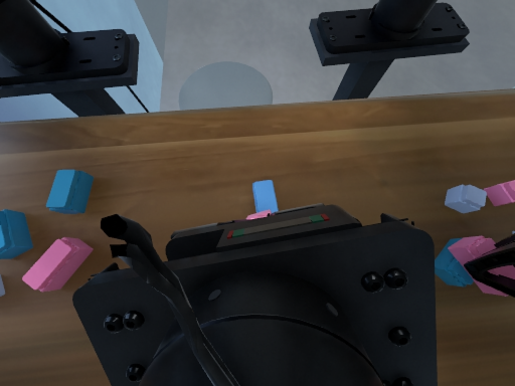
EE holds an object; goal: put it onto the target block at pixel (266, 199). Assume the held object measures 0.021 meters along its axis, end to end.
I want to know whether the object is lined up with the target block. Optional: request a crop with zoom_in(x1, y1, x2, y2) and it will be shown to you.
zoom_in(180, 110, 360, 290)
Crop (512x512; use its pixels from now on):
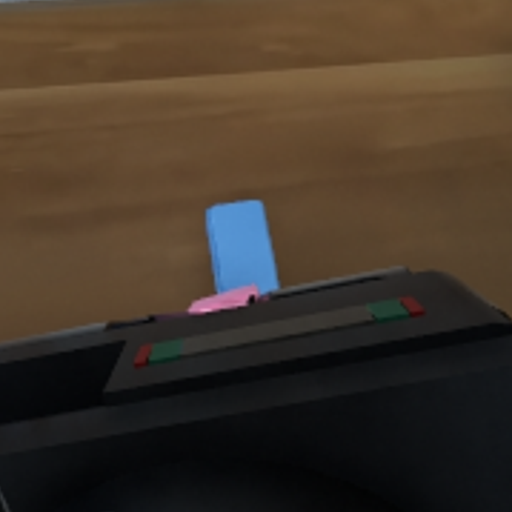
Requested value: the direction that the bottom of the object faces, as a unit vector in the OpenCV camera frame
[0.06, -0.05, 1.00]
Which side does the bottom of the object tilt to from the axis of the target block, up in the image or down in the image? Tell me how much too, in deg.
Hard to tell from this view: probably between 39.0 deg up and 2.0 deg up. A closer look or another angle would help.
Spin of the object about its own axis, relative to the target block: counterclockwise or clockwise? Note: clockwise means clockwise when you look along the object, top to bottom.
Counterclockwise
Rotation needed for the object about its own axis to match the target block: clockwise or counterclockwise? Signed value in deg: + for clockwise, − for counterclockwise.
8.0
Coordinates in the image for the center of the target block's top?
(244,254)
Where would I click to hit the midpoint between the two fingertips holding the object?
(234,335)
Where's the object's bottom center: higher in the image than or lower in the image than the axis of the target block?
Lower
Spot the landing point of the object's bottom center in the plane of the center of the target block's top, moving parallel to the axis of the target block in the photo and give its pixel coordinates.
(232,330)
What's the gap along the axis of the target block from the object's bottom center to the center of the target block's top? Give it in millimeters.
Unclear at this size: roughly 6 to 25 mm. A closer look would settle it.
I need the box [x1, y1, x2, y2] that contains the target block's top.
[209, 198, 282, 315]
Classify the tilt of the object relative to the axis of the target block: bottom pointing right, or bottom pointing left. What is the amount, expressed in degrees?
Can't tell exactly from this view: probably between 14.0 deg left and 23.0 deg right. A closer look or another angle would help.
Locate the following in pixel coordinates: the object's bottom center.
(233,324)
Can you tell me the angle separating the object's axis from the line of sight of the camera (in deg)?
12.2
